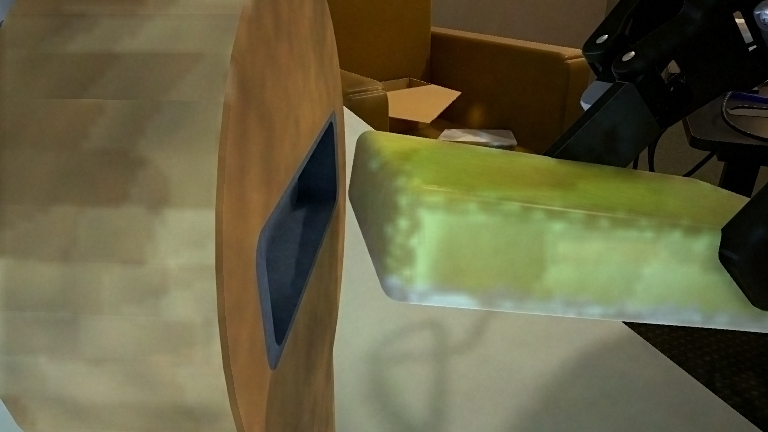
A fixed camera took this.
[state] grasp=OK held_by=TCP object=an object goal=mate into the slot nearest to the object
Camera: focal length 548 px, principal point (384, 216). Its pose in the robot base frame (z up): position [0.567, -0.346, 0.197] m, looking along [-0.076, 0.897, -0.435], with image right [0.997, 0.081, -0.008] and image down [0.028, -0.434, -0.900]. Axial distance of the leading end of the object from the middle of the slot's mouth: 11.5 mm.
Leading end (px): (365, 197)
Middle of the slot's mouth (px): (310, 212)
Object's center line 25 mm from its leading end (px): (465, 209)
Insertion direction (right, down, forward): [-1.00, -0.03, 0.08]
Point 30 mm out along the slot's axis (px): (445, 216)
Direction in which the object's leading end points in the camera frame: [-0.97, -0.11, -0.21]
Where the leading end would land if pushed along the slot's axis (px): (317, 196)
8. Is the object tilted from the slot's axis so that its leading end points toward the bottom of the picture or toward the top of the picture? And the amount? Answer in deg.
5 degrees up
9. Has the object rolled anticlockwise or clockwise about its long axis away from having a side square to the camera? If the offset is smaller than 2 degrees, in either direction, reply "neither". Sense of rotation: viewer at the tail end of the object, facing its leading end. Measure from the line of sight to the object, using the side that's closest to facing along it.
Anticlockwise
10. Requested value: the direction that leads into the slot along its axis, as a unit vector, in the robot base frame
[-1.00, 0.00, 0.00]
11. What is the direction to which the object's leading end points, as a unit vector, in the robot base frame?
[-0.96, -0.22, 0.20]
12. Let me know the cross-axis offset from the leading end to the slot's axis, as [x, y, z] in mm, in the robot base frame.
[0.0, -8.1, -0.4]
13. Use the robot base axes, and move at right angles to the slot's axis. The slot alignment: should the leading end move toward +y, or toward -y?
-y
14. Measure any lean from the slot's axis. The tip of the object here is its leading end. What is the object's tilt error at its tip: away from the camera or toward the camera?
The tip is off by 16° toward the camera.
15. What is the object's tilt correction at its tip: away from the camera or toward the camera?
The tip needs 16° away from the camera.
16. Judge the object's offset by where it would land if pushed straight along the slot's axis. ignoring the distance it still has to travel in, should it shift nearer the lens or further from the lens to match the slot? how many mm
nearer the lens, 7.2 mm
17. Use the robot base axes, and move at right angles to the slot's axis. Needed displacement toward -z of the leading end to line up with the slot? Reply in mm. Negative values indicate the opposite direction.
0.4
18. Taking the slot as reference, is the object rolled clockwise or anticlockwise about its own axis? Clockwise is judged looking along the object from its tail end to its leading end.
Clockwise
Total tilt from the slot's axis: 17 degrees
